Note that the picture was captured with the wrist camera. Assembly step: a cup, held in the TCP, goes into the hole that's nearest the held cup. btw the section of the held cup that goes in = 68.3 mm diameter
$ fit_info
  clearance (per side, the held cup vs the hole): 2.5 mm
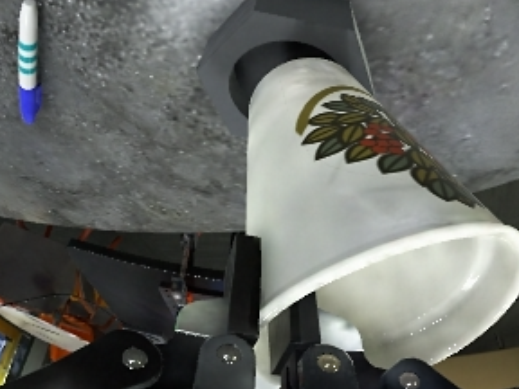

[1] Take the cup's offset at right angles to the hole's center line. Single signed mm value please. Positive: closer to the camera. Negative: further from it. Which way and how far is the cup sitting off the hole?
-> 3

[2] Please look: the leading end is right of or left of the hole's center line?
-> right

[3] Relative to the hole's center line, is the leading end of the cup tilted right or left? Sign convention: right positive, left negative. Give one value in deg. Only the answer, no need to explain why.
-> -11

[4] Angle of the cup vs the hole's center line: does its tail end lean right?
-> yes

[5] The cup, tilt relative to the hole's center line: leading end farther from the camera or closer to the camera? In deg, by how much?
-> farther, 13°

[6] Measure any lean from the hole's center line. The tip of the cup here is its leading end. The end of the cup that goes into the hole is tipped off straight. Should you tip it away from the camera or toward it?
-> toward

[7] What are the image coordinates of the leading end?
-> (305, 108)

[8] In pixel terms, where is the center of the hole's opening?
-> (287, 90)

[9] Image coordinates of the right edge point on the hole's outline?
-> (346, 92)

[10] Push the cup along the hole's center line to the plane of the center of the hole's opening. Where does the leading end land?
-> (305, 87)
